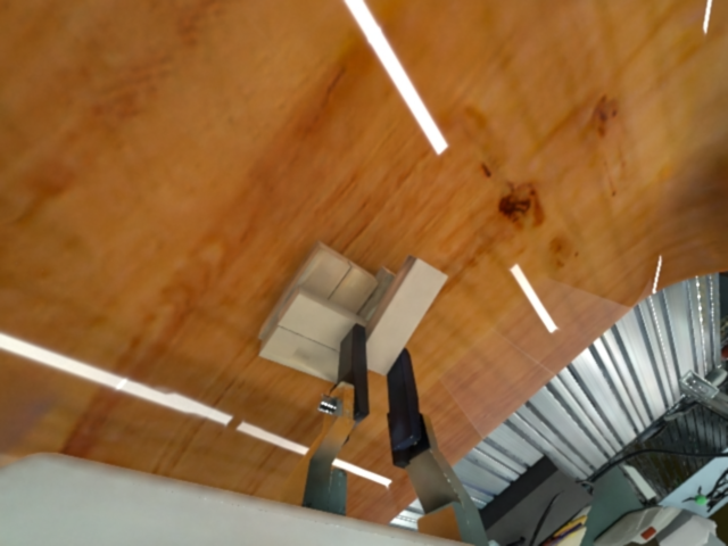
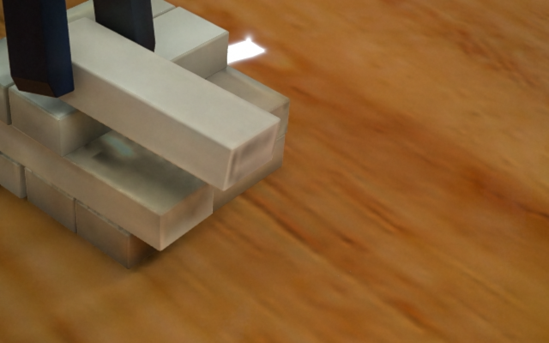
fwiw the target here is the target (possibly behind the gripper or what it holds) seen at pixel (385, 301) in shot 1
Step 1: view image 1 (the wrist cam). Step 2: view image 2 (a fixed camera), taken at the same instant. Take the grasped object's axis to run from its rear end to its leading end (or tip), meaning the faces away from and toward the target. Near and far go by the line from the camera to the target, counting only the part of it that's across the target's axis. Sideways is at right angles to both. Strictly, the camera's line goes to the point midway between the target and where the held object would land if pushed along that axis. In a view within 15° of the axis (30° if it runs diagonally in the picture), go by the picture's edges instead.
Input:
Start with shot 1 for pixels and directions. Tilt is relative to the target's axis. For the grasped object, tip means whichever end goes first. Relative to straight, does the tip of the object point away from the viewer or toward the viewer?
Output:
away

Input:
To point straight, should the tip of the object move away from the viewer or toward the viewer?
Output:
toward

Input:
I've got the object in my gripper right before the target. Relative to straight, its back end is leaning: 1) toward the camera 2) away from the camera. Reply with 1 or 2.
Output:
1

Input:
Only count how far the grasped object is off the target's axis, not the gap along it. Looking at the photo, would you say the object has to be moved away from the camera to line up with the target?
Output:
Yes

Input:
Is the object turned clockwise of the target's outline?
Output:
No.
